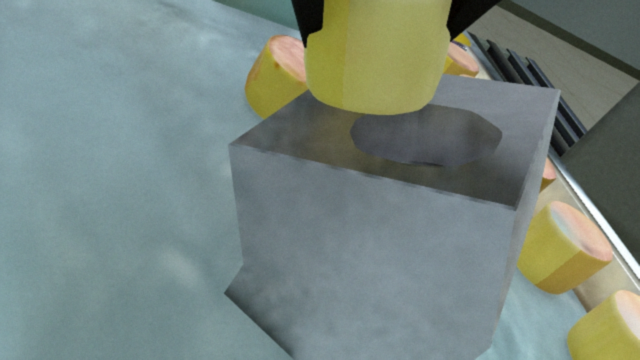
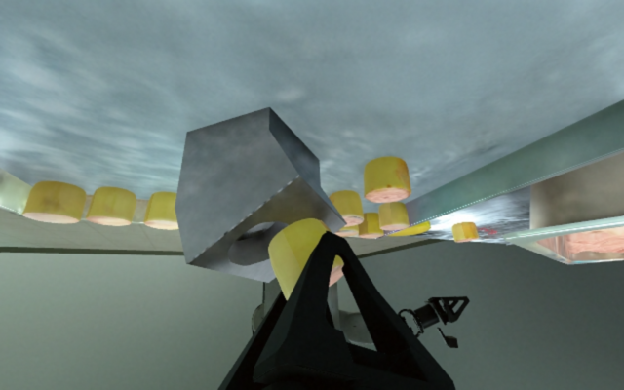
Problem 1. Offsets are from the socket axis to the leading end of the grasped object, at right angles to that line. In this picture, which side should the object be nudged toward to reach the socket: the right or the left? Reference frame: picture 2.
It should be nudged toward the left.
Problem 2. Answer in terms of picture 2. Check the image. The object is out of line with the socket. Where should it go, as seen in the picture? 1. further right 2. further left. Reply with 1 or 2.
2
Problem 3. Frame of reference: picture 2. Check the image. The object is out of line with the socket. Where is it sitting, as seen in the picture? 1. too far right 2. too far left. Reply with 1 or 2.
1
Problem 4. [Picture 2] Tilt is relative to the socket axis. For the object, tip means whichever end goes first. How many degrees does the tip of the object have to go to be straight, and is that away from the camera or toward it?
7.1°, away from the camera
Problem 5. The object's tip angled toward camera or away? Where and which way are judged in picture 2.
toward
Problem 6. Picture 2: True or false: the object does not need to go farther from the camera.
False
